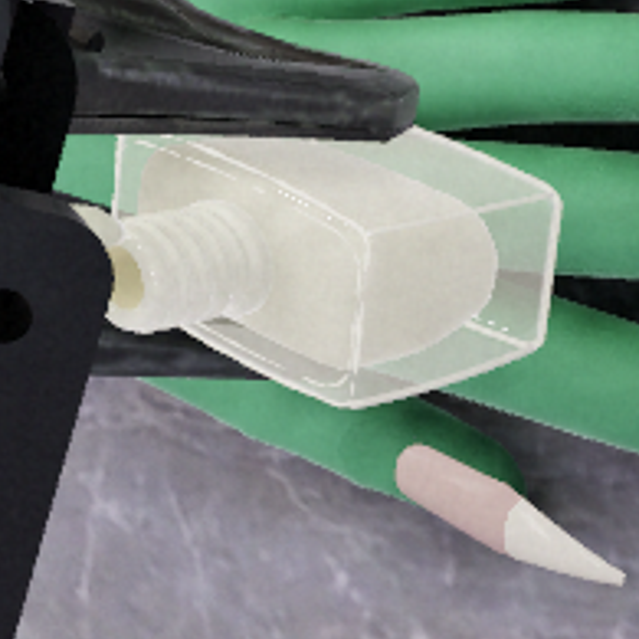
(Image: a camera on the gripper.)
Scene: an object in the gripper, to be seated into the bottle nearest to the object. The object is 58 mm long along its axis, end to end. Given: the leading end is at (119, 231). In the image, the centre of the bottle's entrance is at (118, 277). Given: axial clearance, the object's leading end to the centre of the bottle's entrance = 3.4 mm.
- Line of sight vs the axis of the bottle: 50°
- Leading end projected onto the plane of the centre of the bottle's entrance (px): (145, 227)
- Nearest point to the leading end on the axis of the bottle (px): (92, 282)

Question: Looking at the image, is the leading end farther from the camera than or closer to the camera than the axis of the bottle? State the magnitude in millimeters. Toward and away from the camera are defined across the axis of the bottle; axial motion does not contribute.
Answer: Closer, 5.6 mm

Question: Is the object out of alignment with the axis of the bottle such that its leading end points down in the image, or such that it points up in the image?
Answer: Down

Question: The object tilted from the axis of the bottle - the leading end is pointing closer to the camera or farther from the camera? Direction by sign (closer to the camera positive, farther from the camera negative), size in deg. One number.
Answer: 2

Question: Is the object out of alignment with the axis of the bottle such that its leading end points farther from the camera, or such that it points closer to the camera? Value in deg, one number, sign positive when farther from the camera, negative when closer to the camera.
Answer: -2
